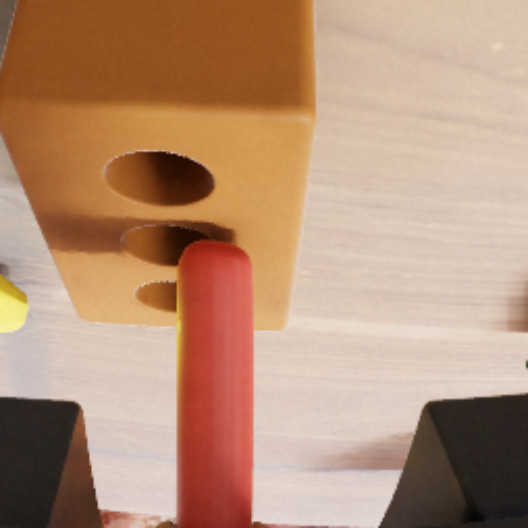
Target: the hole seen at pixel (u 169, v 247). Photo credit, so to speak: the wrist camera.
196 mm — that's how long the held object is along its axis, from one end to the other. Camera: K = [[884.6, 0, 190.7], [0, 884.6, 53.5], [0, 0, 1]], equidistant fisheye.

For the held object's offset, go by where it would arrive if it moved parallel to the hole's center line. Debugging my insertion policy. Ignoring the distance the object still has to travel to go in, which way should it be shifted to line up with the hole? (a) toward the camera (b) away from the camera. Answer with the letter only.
b
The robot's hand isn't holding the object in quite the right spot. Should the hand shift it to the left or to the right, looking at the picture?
It should shift it to the left.
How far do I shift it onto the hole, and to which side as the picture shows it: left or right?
9 mm to the left
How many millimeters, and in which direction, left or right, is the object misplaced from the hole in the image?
9 mm, right
